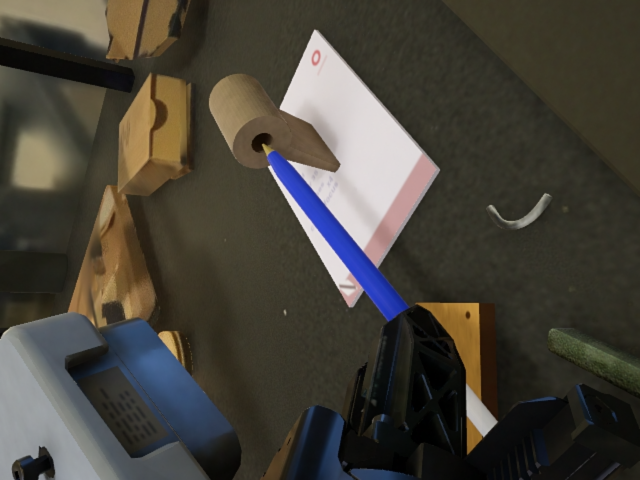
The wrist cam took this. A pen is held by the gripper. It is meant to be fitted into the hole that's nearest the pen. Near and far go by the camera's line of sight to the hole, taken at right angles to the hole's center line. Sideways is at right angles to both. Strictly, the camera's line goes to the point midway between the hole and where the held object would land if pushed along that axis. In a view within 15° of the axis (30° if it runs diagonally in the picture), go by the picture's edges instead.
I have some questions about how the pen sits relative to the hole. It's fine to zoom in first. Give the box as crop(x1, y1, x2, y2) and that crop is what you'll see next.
crop(210, 100, 310, 200)
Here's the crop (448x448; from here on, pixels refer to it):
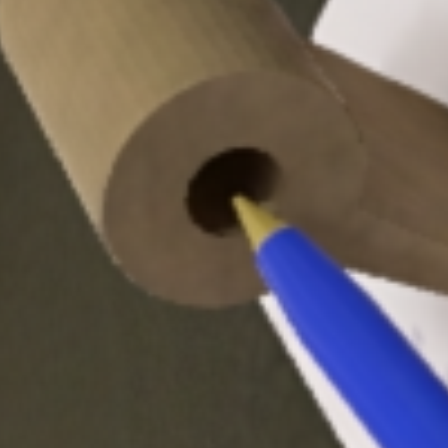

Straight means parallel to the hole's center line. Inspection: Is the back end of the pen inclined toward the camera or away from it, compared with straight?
The back end is inclined 5° away from the camera.

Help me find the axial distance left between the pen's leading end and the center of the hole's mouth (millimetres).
1

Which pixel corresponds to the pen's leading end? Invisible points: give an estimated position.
(237, 198)

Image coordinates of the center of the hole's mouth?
(235, 192)

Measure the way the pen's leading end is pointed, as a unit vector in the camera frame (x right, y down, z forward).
[-0.49, -0.64, 0.59]

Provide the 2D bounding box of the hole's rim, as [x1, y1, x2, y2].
[185, 146, 285, 237]

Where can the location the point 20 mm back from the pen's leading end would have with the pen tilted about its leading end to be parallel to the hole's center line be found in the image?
(302, 306)

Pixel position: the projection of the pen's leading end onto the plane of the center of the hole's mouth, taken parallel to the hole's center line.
(235, 194)

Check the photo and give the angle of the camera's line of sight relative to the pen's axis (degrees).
43
